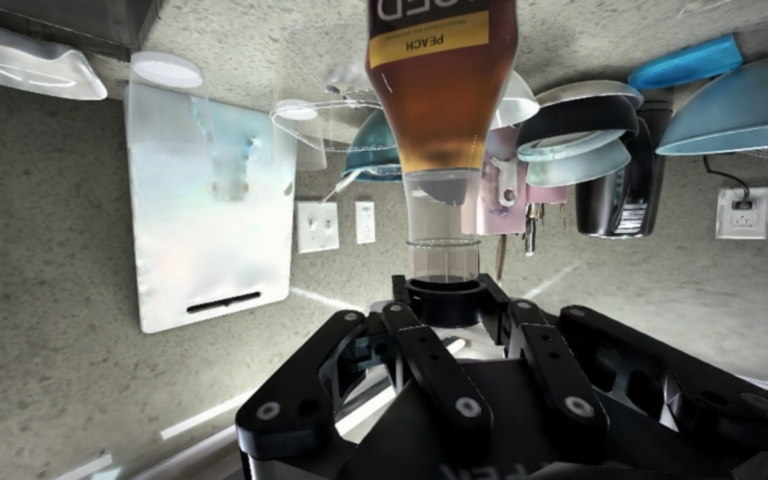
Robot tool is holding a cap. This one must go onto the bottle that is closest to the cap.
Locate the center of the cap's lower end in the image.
x=444, y=282
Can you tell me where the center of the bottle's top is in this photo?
x=443, y=274
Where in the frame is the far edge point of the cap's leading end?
x=443, y=274
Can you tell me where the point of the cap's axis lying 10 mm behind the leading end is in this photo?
x=444, y=301
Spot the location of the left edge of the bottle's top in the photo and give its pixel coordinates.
x=410, y=274
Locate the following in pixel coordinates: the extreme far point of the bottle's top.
x=443, y=268
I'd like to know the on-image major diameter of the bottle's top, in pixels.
68
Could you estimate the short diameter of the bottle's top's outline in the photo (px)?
14
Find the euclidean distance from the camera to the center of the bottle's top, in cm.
16.1 cm
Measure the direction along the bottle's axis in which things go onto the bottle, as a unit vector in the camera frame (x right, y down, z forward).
[-0.03, -1.00, -0.09]
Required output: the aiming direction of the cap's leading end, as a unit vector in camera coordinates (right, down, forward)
[-0.02, -1.00, -0.09]
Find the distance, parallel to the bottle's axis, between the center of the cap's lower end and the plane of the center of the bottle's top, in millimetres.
3.1 mm
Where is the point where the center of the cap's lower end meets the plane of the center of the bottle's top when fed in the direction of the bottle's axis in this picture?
x=444, y=276
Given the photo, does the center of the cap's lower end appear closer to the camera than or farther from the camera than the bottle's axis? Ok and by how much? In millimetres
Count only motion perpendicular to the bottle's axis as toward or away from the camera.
Unclear from this view: probably between 11.0 mm closer and 0.0 mm. I'd look again from closer, or from another side.
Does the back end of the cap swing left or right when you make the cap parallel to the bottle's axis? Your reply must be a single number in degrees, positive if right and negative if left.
0.4
